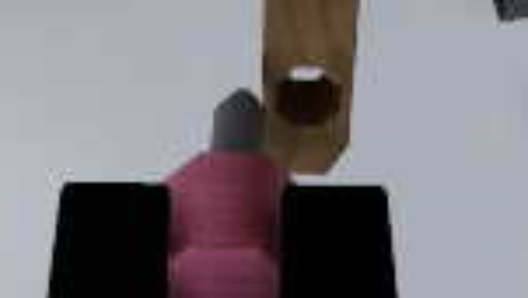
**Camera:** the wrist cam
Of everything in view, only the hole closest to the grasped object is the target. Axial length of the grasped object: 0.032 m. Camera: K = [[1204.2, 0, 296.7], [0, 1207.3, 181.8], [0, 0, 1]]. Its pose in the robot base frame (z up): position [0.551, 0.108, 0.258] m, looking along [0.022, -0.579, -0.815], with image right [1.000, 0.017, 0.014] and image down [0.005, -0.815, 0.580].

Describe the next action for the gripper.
Move the grasped object 6 mm right and 1 mm to the far side. Then push it straight in.
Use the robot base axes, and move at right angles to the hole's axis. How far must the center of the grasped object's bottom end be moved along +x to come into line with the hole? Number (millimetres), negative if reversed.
+6
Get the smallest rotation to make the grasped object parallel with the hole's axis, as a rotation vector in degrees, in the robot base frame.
[1, 1, 0]
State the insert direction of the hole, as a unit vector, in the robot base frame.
[0.00, 0.00, -1.00]
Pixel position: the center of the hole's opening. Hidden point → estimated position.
(307, 96)
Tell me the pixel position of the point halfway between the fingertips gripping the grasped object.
(227, 217)
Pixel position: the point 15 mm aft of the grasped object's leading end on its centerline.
(234, 184)
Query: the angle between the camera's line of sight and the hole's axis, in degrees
31
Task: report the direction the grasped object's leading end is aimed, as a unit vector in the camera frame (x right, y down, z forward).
[0.01, -0.57, 0.82]
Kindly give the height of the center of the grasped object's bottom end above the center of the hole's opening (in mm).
1
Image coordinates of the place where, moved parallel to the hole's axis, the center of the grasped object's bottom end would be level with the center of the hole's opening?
(243, 90)
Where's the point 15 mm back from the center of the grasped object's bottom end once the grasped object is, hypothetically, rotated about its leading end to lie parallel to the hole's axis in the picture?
(239, 185)
